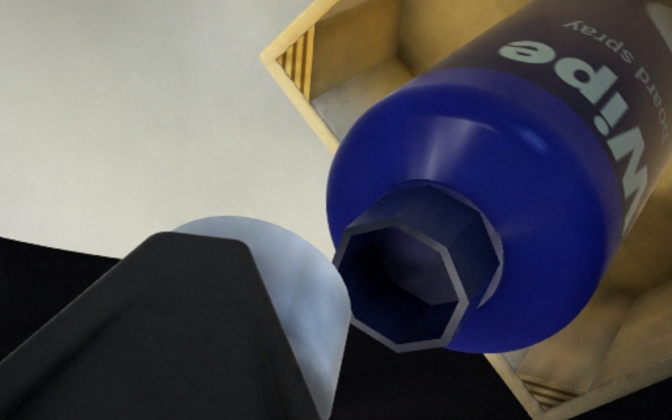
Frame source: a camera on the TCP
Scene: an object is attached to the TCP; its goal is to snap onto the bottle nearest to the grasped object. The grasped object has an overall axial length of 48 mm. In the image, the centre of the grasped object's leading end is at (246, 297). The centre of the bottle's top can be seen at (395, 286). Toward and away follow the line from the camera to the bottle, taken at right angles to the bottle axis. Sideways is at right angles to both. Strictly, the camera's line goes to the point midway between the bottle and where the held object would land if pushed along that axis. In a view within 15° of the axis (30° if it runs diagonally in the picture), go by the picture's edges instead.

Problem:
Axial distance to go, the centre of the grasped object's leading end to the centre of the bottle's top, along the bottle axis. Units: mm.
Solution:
24.1 mm
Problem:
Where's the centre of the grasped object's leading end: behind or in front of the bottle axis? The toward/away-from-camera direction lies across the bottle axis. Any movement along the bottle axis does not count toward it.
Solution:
Behind
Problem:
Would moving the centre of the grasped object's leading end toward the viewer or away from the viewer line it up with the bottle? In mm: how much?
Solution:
Toward, 1.6 mm
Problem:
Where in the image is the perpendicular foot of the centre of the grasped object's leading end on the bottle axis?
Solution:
(319, 365)
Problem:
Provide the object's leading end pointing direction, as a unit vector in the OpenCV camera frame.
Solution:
[0.21, -0.57, 0.80]
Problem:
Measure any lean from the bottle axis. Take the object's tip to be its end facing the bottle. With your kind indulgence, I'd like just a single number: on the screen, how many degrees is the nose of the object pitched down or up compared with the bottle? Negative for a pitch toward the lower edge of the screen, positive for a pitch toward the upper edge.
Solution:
+22°
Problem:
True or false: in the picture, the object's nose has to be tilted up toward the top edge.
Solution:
False
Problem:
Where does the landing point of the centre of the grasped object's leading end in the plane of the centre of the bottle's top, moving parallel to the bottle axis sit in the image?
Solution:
(330, 228)
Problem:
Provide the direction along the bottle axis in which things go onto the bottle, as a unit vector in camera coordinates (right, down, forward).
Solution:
[0.53, -0.35, 0.77]
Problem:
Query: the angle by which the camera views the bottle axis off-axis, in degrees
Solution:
38 degrees
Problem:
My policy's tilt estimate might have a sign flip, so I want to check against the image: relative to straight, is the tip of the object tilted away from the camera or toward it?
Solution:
The tip is tilted away from the camera.
